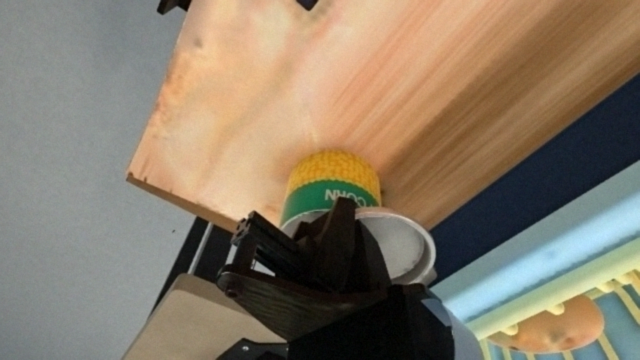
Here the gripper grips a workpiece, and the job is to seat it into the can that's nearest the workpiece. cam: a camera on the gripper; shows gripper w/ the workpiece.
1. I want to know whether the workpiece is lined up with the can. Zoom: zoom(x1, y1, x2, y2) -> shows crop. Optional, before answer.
zoom(170, 10, 520, 360)
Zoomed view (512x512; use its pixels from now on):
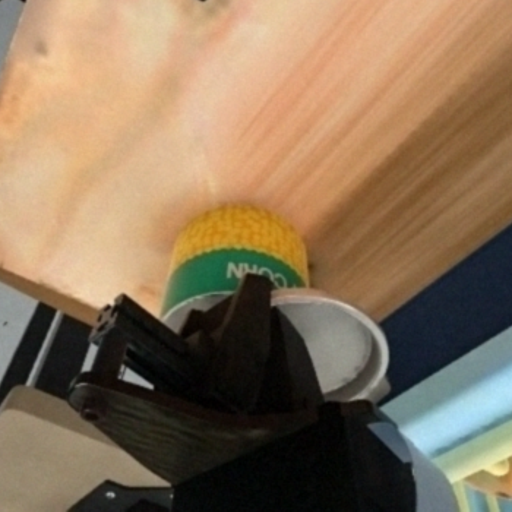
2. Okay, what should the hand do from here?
Swing the workpiece's back end 3.5 degrees away from the viewer, pivoting on its leading end. Shift the workpiece 22.8 mm to the left and 7.6 mm away from the viewer. Then slide it straight in.
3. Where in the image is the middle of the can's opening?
(233, 349)
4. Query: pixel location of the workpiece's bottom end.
(295, 344)
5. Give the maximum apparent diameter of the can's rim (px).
152
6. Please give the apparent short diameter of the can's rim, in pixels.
99
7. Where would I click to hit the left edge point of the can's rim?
(157, 347)
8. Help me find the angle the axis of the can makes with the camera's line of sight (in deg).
50.5
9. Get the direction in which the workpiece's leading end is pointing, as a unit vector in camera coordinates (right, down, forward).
[0.06, -0.59, 0.81]
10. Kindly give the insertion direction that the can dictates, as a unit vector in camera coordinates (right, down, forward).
[0.07, -0.64, 0.77]
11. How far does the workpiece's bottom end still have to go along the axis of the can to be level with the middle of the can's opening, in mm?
3.4 mm
